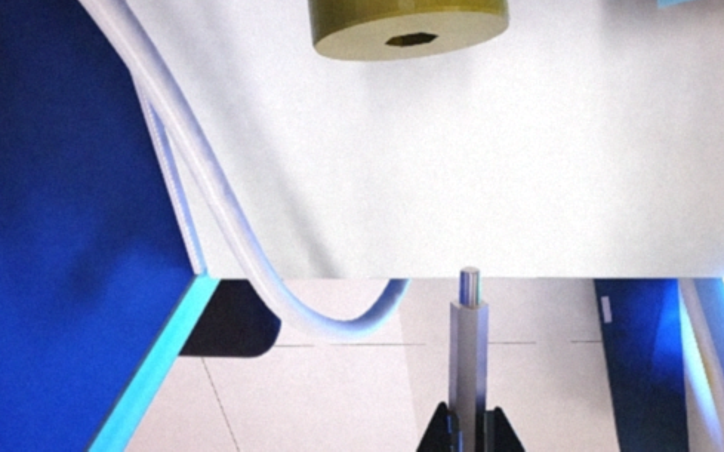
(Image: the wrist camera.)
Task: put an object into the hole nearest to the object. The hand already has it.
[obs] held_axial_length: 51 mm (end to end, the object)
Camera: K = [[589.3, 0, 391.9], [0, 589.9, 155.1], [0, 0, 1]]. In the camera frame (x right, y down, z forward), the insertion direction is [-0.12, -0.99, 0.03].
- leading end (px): [470, 269]
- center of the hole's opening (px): [411, 40]
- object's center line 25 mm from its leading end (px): [466, 431]
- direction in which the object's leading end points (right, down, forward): [0.01, -0.99, -0.11]
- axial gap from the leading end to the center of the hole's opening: 34 mm
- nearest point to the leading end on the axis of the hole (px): [438, 271]
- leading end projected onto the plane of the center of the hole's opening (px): [441, 34]
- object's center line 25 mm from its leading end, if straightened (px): [491, 443]

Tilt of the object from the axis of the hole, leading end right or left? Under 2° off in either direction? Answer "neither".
right

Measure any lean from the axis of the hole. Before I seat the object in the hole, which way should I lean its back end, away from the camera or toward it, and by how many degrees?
Toward the camera, by 8 degrees.

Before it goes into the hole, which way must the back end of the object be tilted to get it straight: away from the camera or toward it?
The back end must be tilted 8° toward the camera.

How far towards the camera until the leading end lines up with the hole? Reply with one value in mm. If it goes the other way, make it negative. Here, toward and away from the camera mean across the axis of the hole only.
-1
